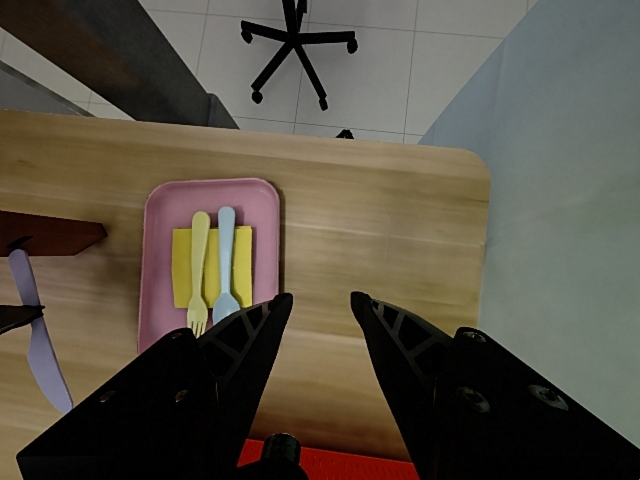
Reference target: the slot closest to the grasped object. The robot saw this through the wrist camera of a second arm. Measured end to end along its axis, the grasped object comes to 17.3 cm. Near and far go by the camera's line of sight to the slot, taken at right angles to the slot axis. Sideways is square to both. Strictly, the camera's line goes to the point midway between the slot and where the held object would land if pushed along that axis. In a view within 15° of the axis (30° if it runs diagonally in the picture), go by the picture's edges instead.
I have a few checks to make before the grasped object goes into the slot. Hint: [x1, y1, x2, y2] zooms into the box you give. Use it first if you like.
[0, 210, 120, 330]
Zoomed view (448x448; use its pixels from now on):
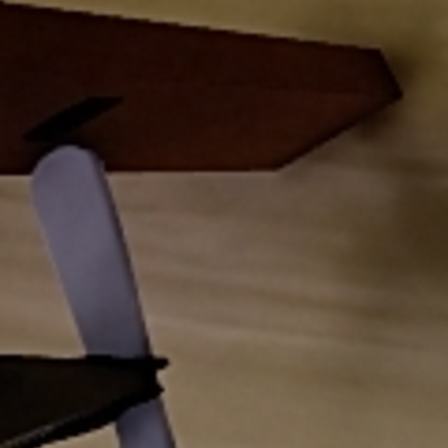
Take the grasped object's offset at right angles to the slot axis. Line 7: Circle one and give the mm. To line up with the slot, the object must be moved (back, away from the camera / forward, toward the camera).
Forward, toward the camera, 13.8 mm
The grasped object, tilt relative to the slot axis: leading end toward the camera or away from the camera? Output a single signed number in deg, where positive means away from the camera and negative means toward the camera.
5
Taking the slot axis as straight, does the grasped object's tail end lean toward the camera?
yes
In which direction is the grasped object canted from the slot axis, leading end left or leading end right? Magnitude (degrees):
right, 5°
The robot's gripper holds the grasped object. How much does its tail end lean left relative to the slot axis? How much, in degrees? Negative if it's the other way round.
5
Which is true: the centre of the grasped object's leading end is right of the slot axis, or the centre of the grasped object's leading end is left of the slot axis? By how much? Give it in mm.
left, 4.0 mm
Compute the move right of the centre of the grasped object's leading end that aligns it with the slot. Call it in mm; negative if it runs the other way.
4.0
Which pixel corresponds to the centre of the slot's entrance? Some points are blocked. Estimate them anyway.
[70, 118]
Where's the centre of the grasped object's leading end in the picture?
[57, 151]
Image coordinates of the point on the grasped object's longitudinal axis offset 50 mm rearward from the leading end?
[101, 310]
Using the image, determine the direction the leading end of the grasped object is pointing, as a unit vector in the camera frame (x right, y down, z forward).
[-0.52, -0.83, 0.17]
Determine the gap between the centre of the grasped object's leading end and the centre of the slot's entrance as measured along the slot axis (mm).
2.3 mm
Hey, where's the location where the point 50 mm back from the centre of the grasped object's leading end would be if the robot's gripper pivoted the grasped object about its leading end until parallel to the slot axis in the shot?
[131, 308]
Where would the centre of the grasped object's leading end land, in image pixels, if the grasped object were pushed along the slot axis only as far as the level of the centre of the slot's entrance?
[53, 144]
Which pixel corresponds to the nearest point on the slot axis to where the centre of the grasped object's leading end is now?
[74, 126]
